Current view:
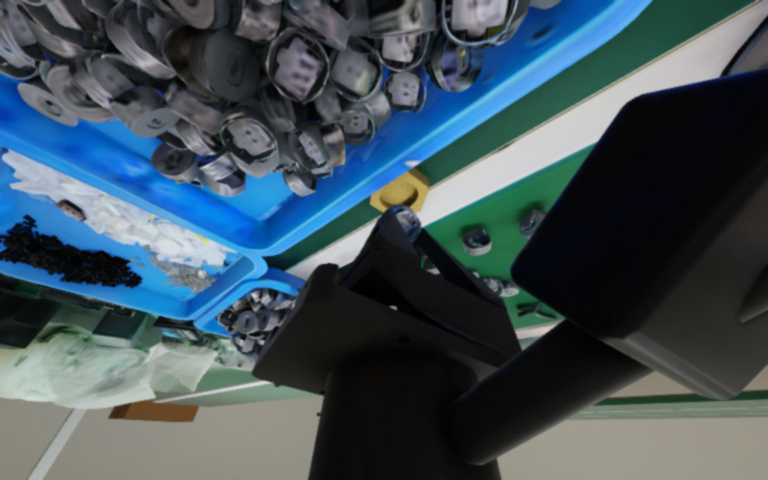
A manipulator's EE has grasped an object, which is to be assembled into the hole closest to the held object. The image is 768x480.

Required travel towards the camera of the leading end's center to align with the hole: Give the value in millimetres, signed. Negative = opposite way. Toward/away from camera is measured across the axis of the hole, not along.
-9.4
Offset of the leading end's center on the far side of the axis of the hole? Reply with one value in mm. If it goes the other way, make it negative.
-9.4
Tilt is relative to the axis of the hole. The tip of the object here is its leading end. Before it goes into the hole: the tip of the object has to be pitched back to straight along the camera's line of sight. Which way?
Toward the lens
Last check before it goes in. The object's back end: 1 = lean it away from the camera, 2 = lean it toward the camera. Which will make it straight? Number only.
1
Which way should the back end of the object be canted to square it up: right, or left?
It should be canted left.
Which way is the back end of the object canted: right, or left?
It's canted right.
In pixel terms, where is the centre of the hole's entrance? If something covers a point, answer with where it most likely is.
[398, 196]
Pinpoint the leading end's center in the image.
[398, 223]
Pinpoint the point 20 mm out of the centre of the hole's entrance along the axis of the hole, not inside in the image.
[398, 213]
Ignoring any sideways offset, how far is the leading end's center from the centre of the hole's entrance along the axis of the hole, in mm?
38.3 mm
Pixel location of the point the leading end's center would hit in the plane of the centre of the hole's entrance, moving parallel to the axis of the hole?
[397, 188]
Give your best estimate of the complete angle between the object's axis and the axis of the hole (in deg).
23°
